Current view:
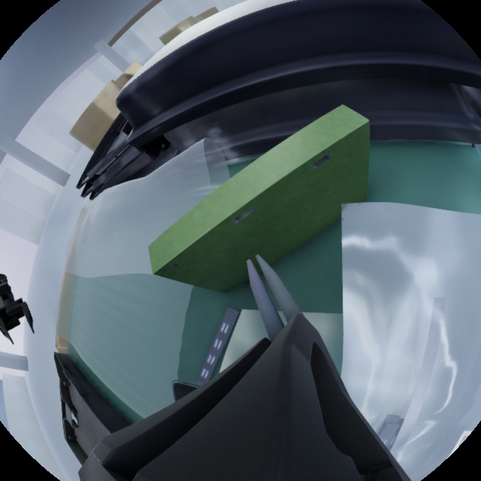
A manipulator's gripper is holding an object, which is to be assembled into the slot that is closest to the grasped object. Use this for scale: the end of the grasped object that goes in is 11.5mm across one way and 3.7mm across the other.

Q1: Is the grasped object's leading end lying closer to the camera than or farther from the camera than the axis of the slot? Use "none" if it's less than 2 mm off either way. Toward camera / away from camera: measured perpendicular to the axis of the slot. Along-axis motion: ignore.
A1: farther
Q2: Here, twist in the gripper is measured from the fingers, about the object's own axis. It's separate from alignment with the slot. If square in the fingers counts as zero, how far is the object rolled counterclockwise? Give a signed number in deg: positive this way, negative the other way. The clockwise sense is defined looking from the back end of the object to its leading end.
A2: -12
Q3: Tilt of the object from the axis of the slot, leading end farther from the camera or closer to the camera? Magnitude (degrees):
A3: farther, 2°
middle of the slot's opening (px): (243, 215)
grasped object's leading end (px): (252, 256)
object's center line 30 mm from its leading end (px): (277, 307)
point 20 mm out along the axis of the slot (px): (257, 242)
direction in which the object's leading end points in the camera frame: [-0.36, -0.75, 0.56]
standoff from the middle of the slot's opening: 24.7 mm
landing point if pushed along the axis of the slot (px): (235, 223)
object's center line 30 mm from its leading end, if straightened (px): (277, 307)
